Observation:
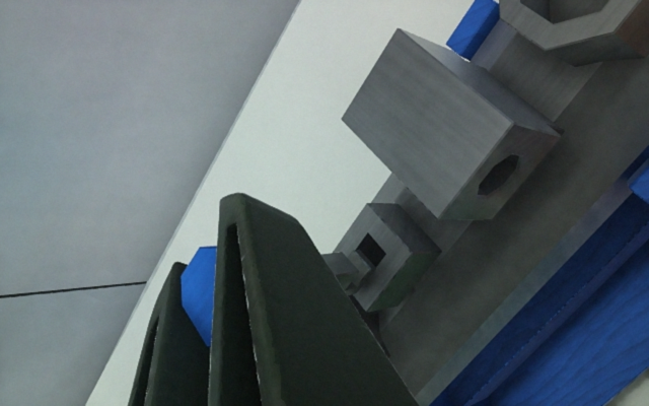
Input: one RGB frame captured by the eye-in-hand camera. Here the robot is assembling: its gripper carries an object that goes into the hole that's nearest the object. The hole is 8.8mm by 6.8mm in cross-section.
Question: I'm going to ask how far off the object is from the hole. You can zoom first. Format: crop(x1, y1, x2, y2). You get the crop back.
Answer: crop(290, 200, 410, 320)
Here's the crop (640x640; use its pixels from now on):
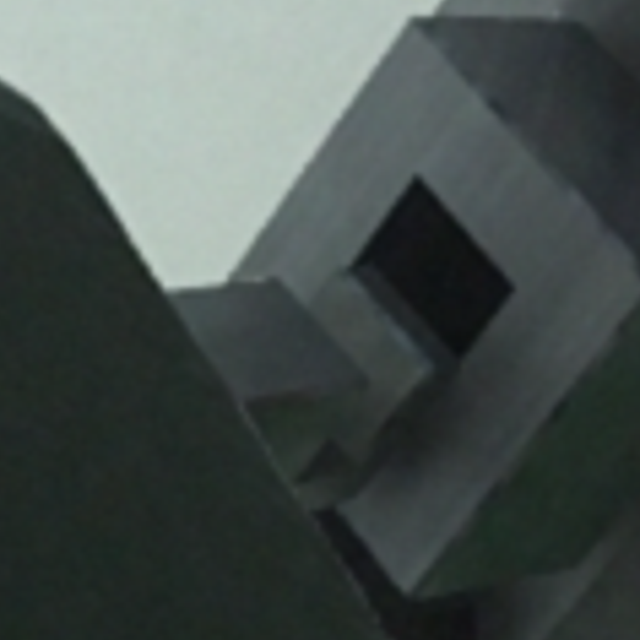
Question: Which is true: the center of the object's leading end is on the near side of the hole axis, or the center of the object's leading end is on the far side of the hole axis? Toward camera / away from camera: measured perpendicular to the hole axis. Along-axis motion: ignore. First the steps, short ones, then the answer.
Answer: Leading end at [362, 382], hole at [408, 307]
Gap along the axis ≈ 1.3 mm
Pushed straight in, it lands at [383, 379]
Its miss has a component of 33.0 px to the far side
Scale that way ≈ 19.23 px/mm
Offset = 33.0 / 19.23 = 1.7 mm
So: Far side
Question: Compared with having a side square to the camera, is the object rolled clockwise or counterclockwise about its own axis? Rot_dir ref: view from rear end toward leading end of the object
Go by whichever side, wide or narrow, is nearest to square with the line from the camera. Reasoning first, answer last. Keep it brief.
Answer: Across its leading end, its midline runs from [315, 329] to [410, 435]
Square to the camera, that would run from [348, 308] to [376, 456]
So it's rolled about 36° counterclockwise
So: Counterclockwise
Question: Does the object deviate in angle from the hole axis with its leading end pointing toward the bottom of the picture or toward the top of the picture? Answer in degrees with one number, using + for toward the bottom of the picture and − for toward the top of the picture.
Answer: -2
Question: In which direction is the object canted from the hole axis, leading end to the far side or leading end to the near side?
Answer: Far side
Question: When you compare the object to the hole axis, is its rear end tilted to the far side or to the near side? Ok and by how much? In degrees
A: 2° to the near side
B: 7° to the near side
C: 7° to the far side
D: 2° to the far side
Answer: B
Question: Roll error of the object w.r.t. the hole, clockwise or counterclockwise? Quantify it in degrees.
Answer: 0°
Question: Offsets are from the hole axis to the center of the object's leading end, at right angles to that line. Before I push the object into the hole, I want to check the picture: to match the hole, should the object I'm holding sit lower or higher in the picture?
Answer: higher
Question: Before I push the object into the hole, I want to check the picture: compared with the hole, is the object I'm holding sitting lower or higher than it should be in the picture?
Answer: lower
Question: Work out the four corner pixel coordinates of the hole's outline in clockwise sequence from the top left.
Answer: [416, 170], [518, 288], [400, 443], [305, 324]
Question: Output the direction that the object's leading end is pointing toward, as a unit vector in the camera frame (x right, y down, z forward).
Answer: [0.58, 0.00, 0.82]
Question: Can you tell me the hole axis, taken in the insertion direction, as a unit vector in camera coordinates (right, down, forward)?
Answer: [0.68, 0.02, 0.74]
